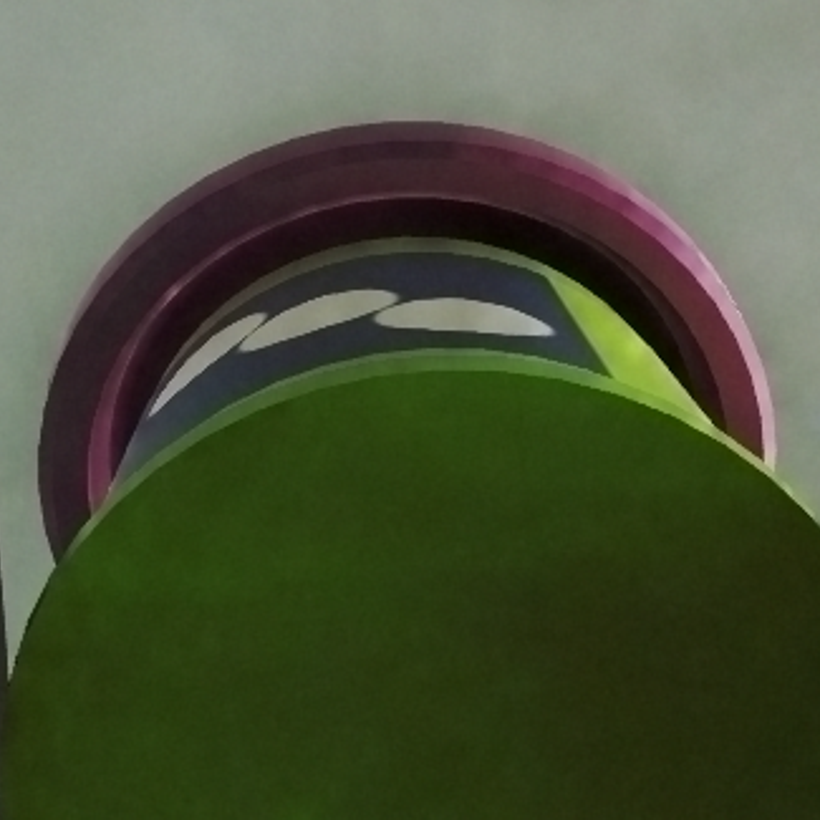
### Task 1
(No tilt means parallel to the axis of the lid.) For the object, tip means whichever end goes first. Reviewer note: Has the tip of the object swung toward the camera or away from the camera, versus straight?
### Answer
The tip has swung 5° away from the camera.
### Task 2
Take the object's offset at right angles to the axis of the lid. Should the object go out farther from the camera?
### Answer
Yes
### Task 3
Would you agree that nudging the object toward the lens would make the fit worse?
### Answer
Yes
